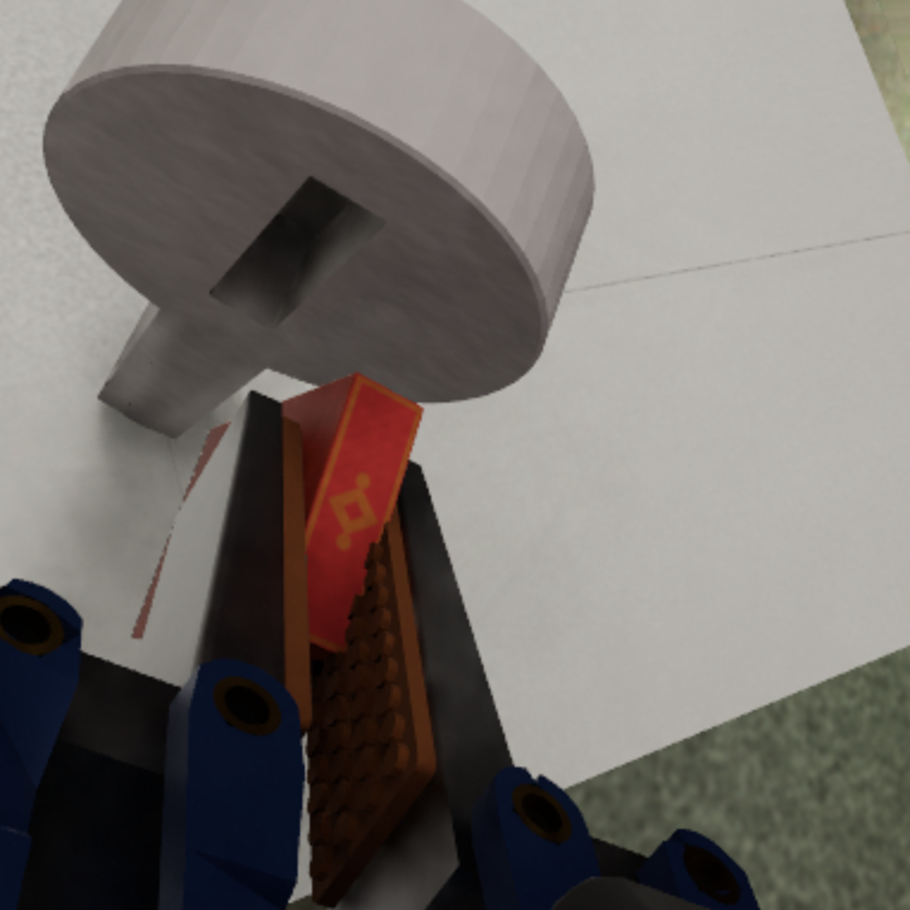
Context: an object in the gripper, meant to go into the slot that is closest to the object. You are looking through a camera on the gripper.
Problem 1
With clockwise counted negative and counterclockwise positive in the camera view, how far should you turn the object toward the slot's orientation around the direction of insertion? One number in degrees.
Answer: +9°

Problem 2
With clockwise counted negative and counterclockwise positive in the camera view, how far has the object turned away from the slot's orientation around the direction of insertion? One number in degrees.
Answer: -9°

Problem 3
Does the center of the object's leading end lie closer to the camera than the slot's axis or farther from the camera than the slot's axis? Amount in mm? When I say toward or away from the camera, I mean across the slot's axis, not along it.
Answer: 0 mm

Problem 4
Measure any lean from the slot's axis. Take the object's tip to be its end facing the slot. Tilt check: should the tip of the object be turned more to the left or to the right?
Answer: right

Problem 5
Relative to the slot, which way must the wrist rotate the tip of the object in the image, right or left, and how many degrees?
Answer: Right, 5 degrees

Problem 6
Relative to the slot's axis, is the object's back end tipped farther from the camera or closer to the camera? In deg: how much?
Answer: 2° farther

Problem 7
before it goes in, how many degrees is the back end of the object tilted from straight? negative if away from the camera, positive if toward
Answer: -2°

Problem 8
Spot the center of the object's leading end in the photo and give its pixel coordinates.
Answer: (306, 419)

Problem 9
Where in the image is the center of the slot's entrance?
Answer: (289, 261)

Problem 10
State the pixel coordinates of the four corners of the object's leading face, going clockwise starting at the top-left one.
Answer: (207, 428), (357, 370), (425, 407), (266, 457)

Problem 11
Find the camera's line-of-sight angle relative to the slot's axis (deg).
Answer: 61

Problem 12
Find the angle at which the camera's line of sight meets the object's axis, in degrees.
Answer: 70

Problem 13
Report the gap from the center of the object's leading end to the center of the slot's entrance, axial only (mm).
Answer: 21

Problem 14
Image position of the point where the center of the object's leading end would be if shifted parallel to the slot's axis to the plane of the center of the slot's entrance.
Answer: (361, 296)
